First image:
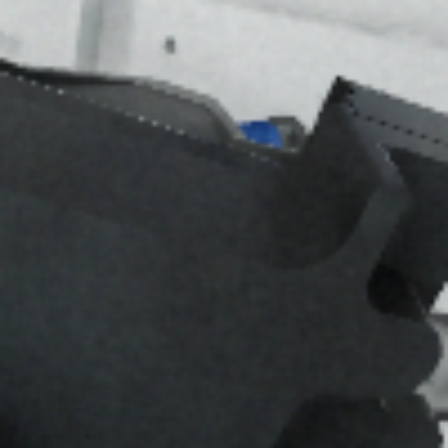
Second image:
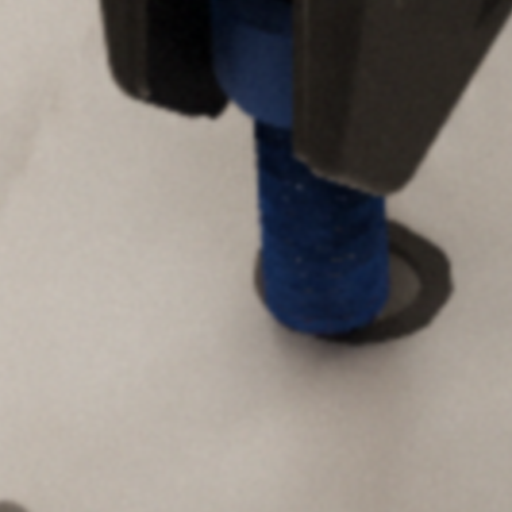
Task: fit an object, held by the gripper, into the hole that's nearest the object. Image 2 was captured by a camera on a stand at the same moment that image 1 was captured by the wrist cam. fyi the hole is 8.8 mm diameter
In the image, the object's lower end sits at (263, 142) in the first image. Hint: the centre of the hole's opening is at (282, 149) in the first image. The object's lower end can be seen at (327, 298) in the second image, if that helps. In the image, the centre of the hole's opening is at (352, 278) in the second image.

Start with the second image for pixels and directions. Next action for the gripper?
Swing the object's tail end 3° to the right and 4° further from the camera, pivoting on its leading end. Shift the object 2 mm to the right and 3 mm further from the camera. Then guide it straight in.
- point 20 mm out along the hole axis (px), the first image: (223, 165)
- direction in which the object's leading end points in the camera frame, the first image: [0.59, 0.05, 0.81]
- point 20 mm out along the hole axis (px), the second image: (357, 38)
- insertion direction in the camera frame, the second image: [0.03, 0.74, 0.68]
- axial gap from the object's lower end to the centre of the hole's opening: 1 mm
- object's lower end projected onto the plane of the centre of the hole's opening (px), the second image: (327, 311)
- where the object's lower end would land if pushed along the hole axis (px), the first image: (266, 141)

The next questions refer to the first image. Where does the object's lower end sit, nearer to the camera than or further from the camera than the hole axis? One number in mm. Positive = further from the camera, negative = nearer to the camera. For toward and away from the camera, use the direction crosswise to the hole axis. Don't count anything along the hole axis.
3

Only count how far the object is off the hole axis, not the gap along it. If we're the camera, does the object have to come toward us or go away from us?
toward us

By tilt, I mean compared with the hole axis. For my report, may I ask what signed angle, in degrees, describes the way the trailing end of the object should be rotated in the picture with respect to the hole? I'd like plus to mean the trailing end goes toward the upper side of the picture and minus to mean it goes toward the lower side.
-4°

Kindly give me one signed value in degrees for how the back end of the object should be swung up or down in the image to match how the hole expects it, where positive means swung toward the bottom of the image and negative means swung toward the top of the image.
+4°
